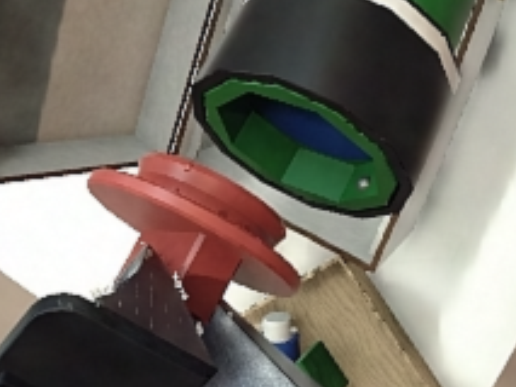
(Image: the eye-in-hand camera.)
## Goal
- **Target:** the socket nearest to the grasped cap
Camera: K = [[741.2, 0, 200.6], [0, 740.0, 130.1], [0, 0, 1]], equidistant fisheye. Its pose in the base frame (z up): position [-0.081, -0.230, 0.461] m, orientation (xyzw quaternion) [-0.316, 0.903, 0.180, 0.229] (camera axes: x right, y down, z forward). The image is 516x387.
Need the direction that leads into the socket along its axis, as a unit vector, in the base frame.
[0.29, -0.64, -0.71]
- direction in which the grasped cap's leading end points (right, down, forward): [0.47, -0.83, 0.30]
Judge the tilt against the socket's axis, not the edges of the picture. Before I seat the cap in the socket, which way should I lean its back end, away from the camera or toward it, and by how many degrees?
Toward the camera, by 5.5 degrees.
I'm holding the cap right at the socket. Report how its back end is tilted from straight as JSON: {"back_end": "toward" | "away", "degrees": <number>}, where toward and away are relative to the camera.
{"back_end": "away", "degrees": 5.5}
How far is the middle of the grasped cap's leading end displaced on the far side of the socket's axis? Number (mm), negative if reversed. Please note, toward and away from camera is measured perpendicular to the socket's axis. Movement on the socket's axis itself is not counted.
7
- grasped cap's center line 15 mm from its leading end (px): (186, 247)
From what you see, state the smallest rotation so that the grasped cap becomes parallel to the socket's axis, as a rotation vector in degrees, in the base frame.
[5, 2, 0]
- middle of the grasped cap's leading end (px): (215, 194)
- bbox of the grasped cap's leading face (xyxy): [143, 150, 289, 234]
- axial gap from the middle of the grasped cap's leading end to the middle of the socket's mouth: 18 mm
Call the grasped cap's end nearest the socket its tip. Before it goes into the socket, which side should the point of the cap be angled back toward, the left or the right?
It should be angled back toward the right.
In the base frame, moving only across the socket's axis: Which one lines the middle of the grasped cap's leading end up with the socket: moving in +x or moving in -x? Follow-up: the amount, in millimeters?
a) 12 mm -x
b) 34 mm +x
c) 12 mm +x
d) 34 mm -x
a
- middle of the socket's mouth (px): (296, 151)
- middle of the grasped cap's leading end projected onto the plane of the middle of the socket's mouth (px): (248, 136)
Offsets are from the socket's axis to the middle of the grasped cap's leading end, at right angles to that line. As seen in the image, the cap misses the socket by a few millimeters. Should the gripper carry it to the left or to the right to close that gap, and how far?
To the right, 12 mm
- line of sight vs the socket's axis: 65.2 degrees
